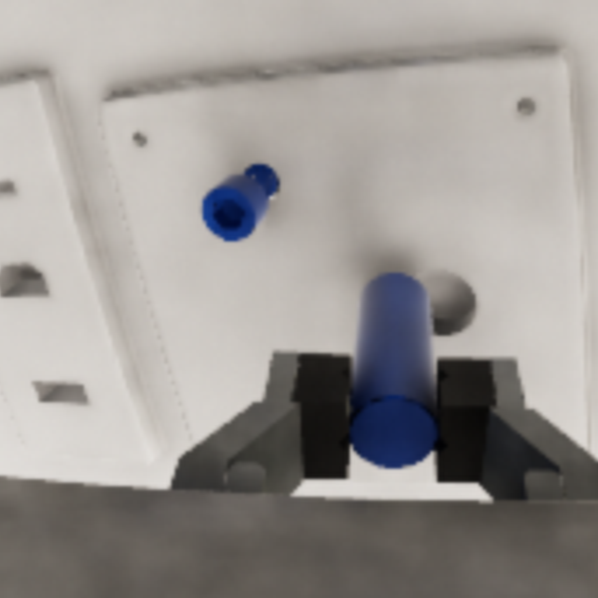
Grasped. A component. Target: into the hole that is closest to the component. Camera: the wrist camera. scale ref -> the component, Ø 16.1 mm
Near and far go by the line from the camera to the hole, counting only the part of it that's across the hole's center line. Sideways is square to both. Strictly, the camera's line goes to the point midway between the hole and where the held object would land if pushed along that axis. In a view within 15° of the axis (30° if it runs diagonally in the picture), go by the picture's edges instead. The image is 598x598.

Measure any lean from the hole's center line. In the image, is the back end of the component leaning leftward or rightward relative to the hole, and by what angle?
Rightward, 12°
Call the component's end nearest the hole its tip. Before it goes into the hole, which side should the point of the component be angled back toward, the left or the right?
It should be angled back toward the right.
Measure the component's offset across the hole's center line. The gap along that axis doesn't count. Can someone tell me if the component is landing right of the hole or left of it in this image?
It's landing left of it.
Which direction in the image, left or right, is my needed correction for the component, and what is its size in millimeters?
Right, 9.4 mm
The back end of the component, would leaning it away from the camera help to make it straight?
Yes
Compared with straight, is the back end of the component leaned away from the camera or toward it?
Toward the camera
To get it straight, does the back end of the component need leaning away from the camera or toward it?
Away from the camera
